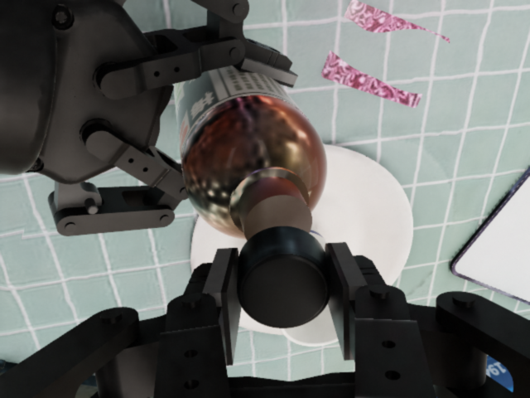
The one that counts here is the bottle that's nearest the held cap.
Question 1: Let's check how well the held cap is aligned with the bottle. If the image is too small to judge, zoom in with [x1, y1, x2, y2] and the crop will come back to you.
[180, 170, 350, 340]
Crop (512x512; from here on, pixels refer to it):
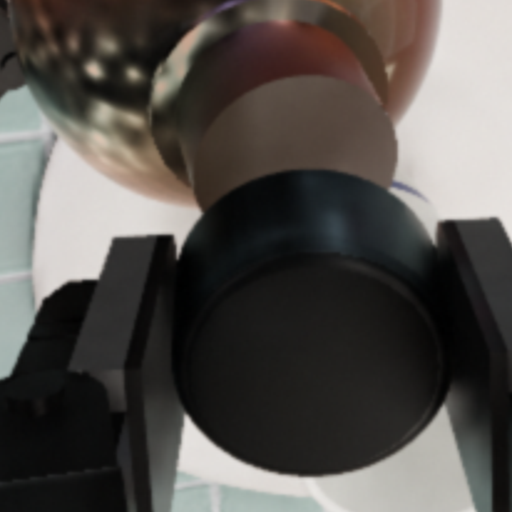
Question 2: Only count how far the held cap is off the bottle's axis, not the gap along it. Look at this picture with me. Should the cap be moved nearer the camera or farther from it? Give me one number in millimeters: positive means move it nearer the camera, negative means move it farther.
+8.5 mm
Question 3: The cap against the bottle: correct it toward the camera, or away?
toward the camera
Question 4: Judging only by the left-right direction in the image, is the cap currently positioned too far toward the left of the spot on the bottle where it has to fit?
Yes
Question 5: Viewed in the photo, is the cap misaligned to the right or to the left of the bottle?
Left
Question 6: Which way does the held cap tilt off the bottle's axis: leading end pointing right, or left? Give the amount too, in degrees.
8.9 degrees right
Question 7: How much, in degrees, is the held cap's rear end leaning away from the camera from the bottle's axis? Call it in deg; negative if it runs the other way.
-7.6
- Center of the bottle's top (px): x=296, y=168
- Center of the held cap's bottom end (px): x=307, y=283
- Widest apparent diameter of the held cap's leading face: 265 px
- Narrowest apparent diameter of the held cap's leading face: 222 px
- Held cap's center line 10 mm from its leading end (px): x=311, y=335
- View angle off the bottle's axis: 35.7 degrees
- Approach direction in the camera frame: [-0.20, -0.49, 0.85]
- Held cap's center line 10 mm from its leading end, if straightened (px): x=328, y=340
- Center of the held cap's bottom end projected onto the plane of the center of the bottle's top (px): x=287, y=232
